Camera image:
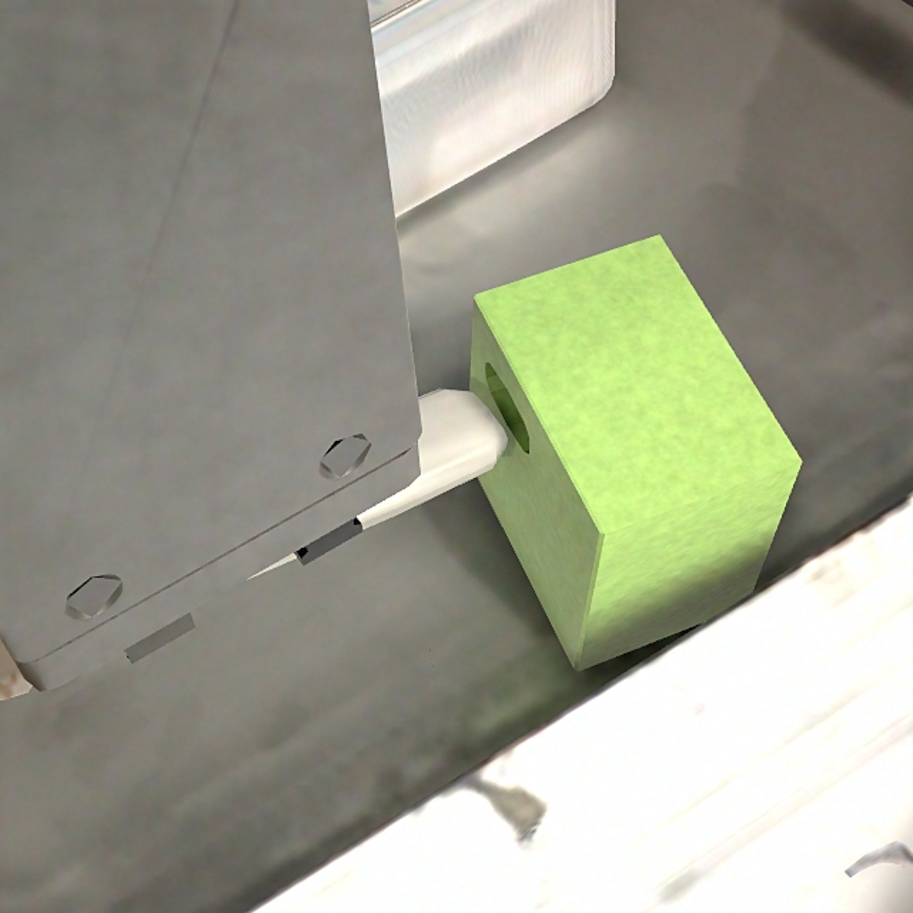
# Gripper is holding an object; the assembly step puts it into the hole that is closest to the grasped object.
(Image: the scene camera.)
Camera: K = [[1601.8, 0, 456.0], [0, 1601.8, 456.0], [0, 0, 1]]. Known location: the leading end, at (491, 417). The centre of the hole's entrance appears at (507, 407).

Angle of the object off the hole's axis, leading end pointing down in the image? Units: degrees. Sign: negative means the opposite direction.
-4
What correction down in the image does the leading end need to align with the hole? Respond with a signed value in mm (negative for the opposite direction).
-0.8
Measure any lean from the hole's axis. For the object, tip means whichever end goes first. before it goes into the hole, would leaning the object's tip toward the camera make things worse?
no
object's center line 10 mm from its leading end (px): (447, 436)
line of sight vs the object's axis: 66 deg
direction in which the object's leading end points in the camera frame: [0.85, -0.37, 0.37]
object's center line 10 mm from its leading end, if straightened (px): (444, 433)
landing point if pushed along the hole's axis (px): (506, 412)
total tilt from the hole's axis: 10 deg
